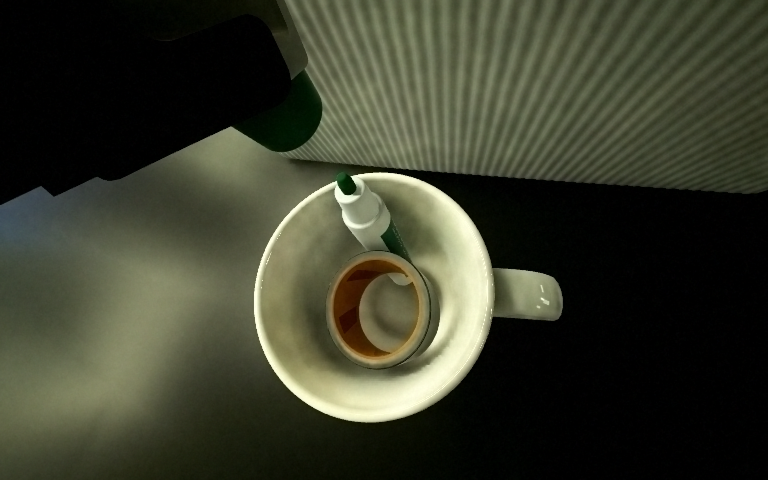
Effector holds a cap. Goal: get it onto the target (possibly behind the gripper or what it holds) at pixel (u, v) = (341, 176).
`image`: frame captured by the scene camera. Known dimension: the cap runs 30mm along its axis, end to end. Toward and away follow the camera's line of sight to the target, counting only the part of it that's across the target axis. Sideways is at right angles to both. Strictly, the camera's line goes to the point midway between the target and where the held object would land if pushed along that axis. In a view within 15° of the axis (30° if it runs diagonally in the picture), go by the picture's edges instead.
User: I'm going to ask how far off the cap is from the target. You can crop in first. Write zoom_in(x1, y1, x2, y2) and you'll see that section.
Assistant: zoom_in(200, 60, 350, 210)
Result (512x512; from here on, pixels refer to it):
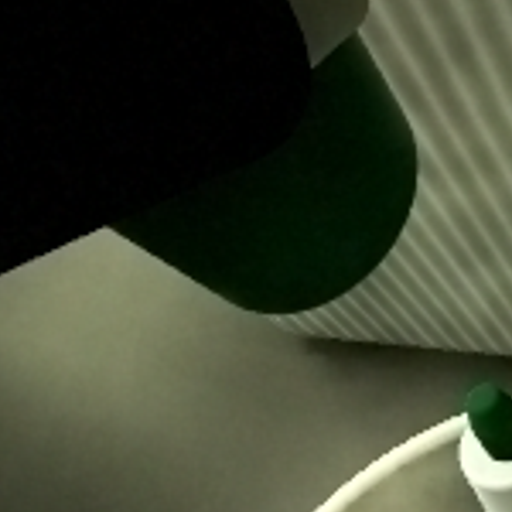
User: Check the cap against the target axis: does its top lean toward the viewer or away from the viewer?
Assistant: Toward
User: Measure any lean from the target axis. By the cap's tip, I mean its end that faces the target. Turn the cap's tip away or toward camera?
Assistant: toward
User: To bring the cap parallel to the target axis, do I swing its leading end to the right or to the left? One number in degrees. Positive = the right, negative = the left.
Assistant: -5.5
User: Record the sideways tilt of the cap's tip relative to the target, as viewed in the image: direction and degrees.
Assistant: Right, 5.5°
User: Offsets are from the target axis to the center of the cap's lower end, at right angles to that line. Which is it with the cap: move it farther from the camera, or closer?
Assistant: Move it closer to the camera, 1.7 mm.
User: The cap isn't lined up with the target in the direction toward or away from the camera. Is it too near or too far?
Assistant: Too far
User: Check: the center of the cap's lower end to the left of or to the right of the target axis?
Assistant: Left
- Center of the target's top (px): (482, 398)
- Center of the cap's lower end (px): (305, 197)
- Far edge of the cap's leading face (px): (245, 118)
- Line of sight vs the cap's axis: 47.7°
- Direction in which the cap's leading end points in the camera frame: [0.25, 0.16, 0.96]
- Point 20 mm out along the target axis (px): (375, 251)
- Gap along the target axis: 25.2 mm
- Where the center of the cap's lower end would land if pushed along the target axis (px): (458, 396)
